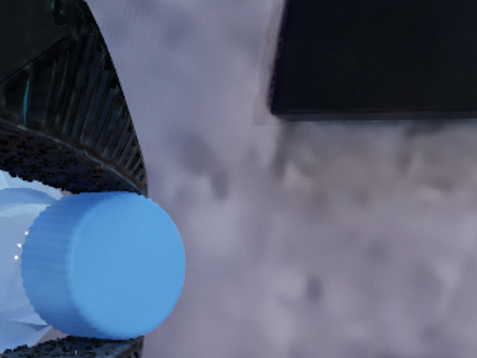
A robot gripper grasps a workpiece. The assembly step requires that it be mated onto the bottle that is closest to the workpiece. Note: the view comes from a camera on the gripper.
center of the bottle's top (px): (49, 265)
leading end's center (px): (86, 265)
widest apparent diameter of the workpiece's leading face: 144 px
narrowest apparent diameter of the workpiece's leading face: 123 px
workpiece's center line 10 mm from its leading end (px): (119, 265)
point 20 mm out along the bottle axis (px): (110, 271)
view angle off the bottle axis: 33.0°
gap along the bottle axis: 5.0 mm
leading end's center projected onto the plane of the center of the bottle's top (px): (71, 263)
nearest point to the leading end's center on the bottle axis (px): (63, 266)

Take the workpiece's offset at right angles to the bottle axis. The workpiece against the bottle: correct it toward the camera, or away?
toward the camera

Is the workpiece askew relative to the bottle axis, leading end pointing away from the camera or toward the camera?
toward

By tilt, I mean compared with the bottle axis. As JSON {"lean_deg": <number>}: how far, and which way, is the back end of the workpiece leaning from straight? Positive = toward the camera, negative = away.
{"lean_deg": -3.3}

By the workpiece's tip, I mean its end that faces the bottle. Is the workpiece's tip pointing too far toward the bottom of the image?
Yes
